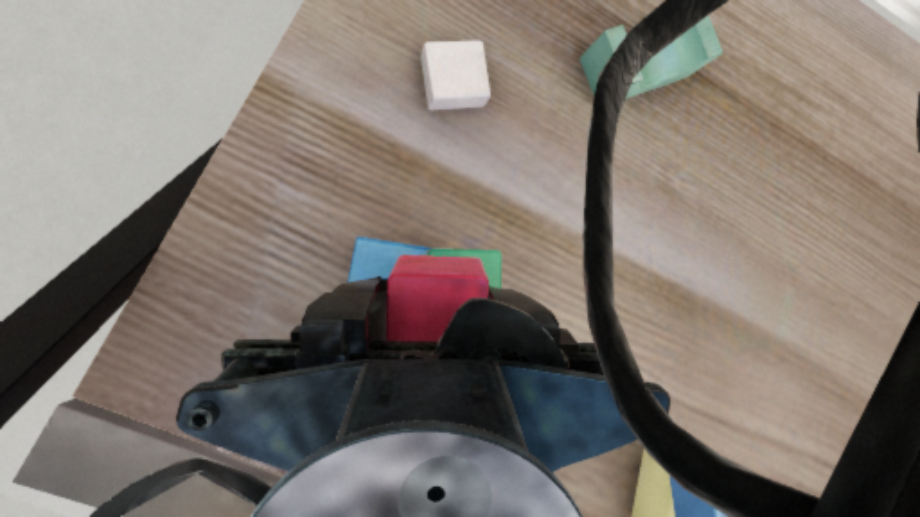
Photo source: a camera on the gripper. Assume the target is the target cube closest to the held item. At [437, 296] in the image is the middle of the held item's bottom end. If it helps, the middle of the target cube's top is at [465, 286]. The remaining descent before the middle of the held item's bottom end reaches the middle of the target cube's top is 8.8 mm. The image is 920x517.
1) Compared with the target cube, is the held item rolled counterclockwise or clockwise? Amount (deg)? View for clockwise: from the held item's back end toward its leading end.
2 degrees clockwise
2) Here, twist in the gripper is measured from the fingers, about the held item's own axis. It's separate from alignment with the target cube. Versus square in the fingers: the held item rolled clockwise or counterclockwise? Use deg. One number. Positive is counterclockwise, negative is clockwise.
-2
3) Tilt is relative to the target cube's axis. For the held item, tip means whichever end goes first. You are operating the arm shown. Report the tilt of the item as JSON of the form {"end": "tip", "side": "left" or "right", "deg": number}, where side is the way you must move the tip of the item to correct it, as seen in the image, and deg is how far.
{"end": "tip", "side": "left", "deg": 9}
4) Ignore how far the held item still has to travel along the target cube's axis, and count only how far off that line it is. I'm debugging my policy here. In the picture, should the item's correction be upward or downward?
Upward
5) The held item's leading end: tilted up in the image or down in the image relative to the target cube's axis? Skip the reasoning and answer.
Up
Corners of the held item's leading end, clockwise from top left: [397, 252], [481, 257], [475, 339], [394, 335]
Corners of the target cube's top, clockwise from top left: [427, 247], [502, 249], [502, 325], [426, 326]
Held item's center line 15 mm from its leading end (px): [437, 309]
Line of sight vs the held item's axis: 16 degrees
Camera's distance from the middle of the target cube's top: 17.7 cm
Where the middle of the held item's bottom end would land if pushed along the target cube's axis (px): [433, 296]
